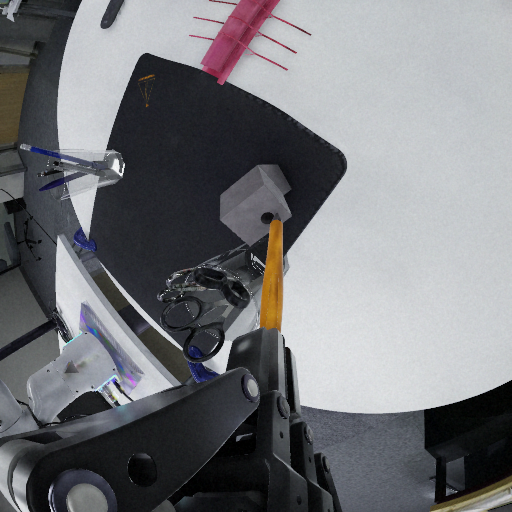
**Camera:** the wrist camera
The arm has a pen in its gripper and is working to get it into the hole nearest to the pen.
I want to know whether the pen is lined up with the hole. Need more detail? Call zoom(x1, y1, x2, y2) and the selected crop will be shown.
zoom(240, 170, 340, 270)
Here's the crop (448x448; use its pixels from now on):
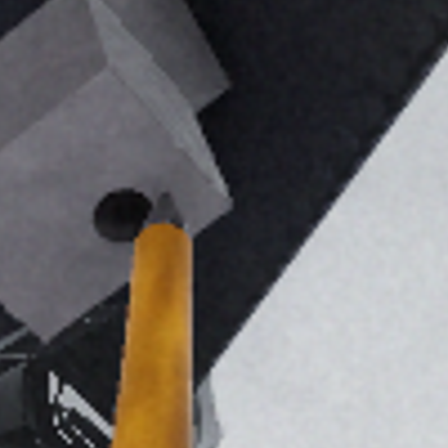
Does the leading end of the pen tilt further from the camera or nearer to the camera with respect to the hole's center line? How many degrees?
further, 5°
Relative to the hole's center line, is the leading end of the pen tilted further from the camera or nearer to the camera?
further
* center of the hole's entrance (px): x=123, y=216
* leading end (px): x=165, y=196
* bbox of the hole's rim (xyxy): [92, 189, 154, 242]
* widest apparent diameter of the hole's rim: 63 px
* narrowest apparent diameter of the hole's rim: 53 px
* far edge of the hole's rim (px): x=131, y=241
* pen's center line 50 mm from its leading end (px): x=157, y=357
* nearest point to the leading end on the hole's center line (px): x=123, y=217
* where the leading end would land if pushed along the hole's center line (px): x=165, y=195
